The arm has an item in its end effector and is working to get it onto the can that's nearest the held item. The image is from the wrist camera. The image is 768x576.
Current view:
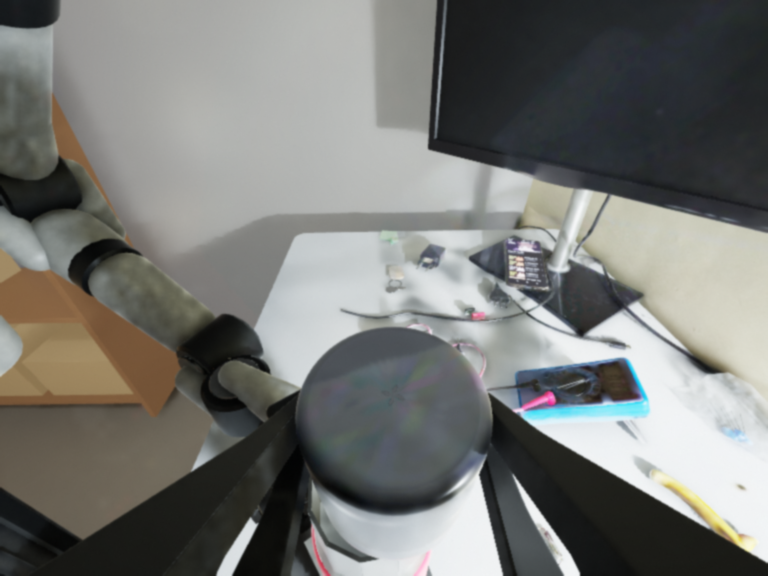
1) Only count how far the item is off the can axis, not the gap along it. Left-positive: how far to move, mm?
8.3 mm

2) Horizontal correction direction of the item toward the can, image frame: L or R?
L

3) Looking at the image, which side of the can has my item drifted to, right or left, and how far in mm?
Right, 8.3 mm

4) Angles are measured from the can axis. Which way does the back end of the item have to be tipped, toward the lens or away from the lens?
Away from the lens

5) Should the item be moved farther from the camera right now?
No

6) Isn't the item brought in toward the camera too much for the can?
No

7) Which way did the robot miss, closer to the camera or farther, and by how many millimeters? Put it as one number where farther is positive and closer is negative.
+2.4 mm
